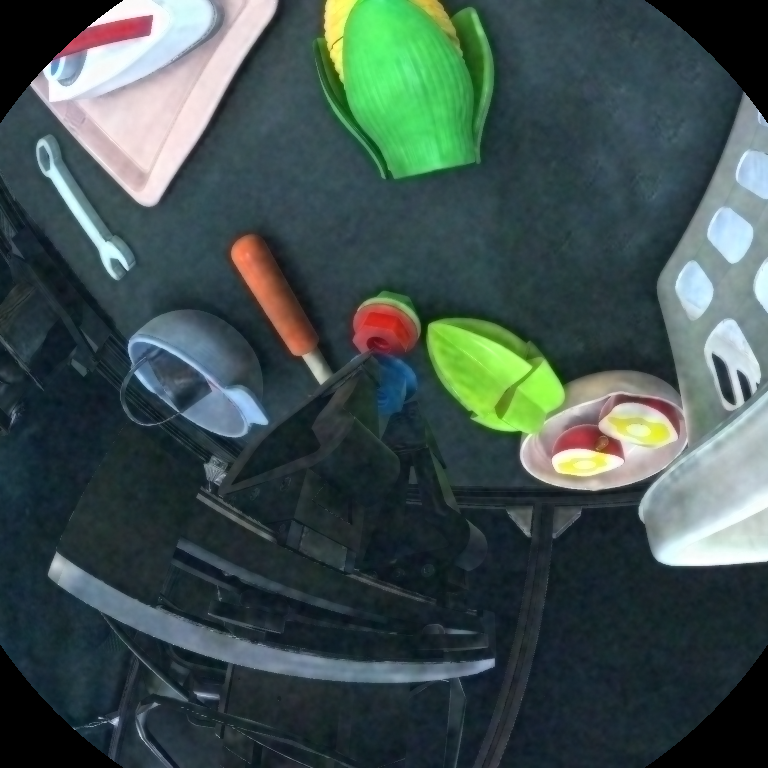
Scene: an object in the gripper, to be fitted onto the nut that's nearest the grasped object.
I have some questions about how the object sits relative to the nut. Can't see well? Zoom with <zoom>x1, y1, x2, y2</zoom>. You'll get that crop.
<zoom>310, 290, 440, 420</zoom>
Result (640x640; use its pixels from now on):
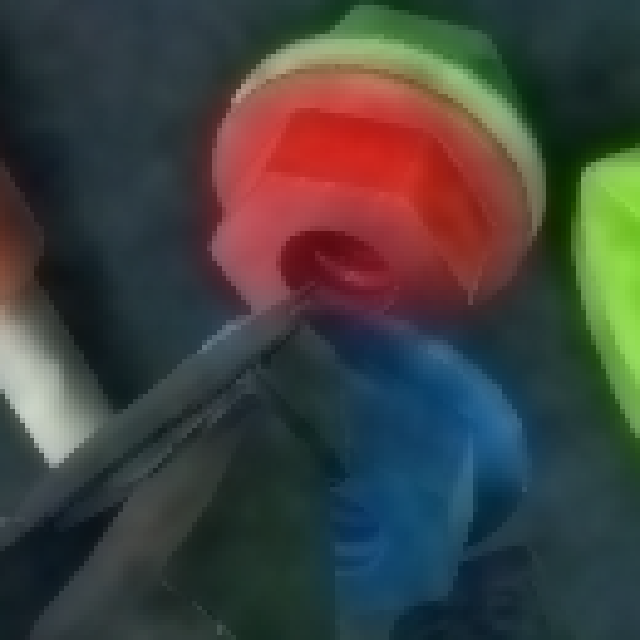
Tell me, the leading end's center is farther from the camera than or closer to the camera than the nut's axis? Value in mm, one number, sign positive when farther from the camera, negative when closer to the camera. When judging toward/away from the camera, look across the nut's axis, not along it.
5
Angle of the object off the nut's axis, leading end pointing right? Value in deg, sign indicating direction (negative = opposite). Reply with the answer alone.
-0.8
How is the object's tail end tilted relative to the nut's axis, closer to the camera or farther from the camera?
closer
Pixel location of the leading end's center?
x=355, y=431
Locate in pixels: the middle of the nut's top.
x=336, y=277
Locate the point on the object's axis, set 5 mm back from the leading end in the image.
x=342, y=468
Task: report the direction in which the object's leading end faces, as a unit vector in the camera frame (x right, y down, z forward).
[0.25, -0.73, 0.64]
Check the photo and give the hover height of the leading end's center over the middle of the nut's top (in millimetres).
13
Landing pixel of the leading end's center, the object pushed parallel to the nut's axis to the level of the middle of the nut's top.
x=391, y=336
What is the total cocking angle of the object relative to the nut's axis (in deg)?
4.3
